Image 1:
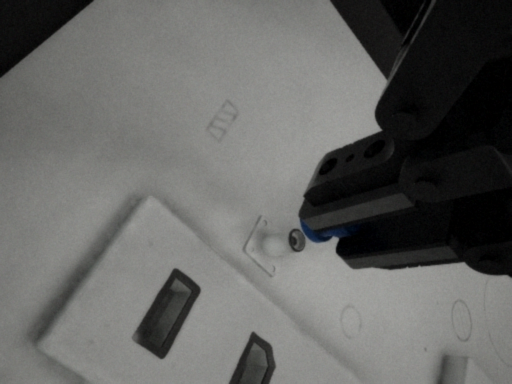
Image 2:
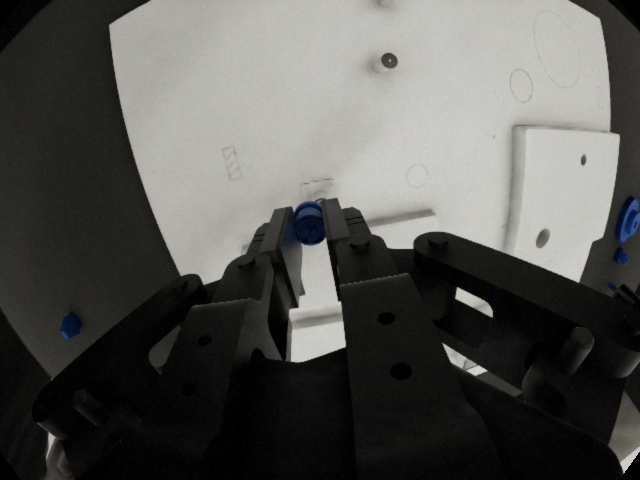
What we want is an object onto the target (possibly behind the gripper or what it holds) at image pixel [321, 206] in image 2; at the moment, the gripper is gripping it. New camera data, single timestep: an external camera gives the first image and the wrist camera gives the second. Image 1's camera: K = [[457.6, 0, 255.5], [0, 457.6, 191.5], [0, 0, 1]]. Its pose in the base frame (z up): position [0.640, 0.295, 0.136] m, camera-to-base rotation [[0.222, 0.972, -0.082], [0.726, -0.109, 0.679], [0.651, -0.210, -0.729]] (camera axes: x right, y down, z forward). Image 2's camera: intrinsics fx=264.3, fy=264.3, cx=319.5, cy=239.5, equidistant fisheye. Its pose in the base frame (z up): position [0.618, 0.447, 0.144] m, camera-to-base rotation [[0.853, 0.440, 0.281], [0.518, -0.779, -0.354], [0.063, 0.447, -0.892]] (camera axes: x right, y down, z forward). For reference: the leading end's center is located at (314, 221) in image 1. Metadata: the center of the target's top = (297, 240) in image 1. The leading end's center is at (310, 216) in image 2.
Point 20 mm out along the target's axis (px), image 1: (342, 231)
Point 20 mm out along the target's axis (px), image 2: (325, 222)
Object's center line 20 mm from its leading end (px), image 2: (310, 236)
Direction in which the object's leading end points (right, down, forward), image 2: [-0.03, -0.46, 0.89]
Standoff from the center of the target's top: 12.2 mm
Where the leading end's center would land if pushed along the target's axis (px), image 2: (309, 206)
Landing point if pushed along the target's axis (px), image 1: (288, 227)
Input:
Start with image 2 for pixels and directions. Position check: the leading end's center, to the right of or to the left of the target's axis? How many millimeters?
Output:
Left, 6.1 mm
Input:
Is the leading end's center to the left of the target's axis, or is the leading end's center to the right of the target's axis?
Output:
Left
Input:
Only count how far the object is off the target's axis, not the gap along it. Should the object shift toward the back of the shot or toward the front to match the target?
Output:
Toward the back
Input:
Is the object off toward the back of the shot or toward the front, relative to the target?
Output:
Toward the front
